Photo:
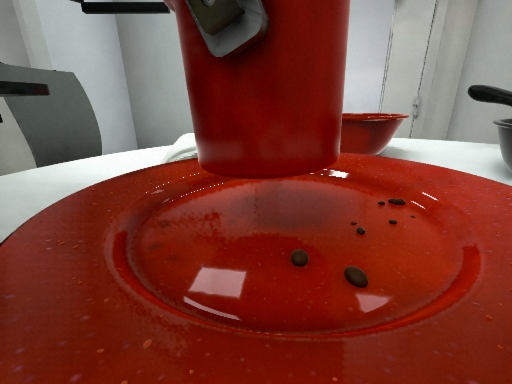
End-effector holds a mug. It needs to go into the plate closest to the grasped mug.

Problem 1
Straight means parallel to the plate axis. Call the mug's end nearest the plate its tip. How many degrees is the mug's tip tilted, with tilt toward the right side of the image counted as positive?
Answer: 3°

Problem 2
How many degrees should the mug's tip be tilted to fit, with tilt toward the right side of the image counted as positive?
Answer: -3°

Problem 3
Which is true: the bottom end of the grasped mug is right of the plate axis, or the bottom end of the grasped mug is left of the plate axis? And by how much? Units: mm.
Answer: 1 mm left
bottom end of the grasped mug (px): (268, 159)
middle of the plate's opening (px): (269, 189)
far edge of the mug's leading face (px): (268, 147)
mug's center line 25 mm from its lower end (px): (266, 115)
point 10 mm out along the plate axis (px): (269, 174)
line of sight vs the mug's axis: 77 degrees
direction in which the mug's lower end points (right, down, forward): [0.06, 0.93, 0.35]
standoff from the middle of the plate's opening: 19 mm
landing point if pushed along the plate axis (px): (267, 190)
